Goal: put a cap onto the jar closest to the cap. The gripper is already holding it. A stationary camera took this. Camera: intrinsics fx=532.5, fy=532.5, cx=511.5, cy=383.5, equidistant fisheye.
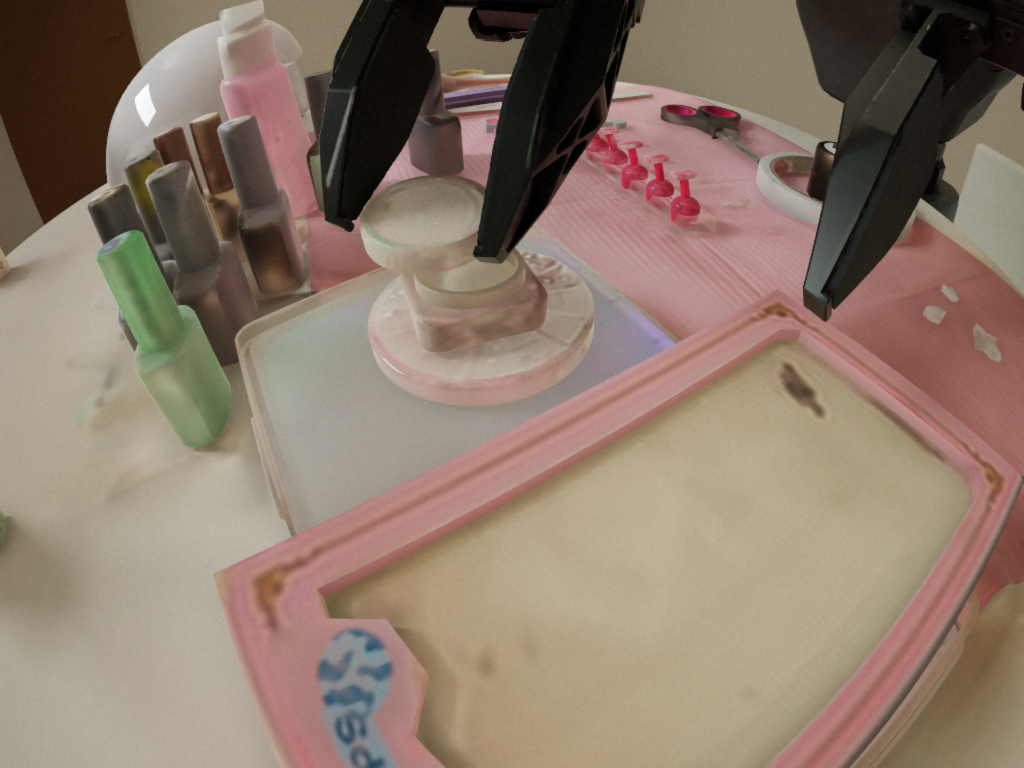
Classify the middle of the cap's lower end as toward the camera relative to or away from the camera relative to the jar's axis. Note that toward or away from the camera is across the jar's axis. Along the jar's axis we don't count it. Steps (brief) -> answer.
Leading end at (430, 231), jar at (468, 265)
Gap along the axis ≈ 8.7 mm
Pushed straight on, it lands at (435, 262)
Its miss has a component of 6.8 px away from the camera
Scale that way ≈ 2.15 px/mm
Offset = 6.8 / 2.15 = 3.2 mm
Answer: away
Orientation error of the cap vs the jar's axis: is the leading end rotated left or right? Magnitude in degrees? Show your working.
Leading end at (430, 231)
10 mm back along its center line: (425, 195)
If it were straight, that would be at (425, 191)
The difference has a component of 0.2 px right
At about 4.58 px/mm, that's 0.2 / 4.58 = 0.0 mm
Its tail end leans asin(0.0 / 10) = 0° that way
Answer: 0°
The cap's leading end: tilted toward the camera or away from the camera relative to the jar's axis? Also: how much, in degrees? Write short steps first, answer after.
If it were straight, the cap would be seen about 63° from end-on
It's seen about 53° from end-on
Its tail end leans 63 - 53 = 10° toward the camera, so its leading end points away from the camera
Answer: away, 10°
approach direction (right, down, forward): [0.05, 0.72, 0.70]
